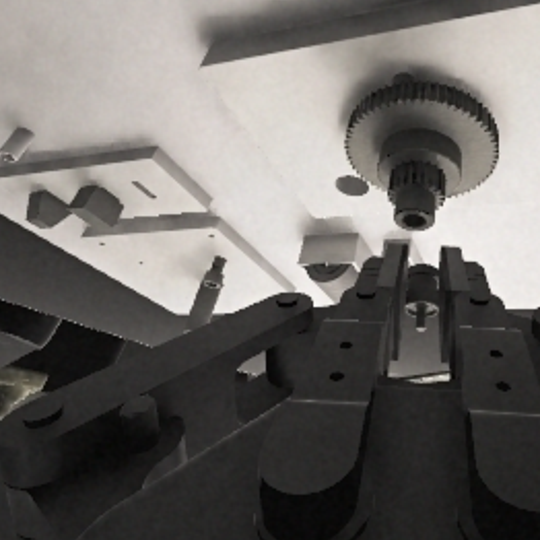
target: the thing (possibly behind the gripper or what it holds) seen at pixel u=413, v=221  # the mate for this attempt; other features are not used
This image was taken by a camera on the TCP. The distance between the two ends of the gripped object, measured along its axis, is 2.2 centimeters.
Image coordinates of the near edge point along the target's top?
(414, 209)

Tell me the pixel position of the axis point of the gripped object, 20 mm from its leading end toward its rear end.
(420, 324)

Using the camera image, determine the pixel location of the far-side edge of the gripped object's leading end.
(422, 282)

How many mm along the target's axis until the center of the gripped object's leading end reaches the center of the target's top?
16 mm

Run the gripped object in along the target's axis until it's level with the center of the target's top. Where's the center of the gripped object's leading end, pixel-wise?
(426, 235)

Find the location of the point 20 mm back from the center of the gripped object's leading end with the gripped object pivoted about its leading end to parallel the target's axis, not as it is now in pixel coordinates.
(419, 326)

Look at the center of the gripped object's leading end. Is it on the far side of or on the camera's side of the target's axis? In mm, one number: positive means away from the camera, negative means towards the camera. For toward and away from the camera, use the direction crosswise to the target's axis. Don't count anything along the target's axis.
9

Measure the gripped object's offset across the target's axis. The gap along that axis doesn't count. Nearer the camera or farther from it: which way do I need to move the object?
Nearer the camera.

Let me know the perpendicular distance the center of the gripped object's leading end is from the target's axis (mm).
11 mm
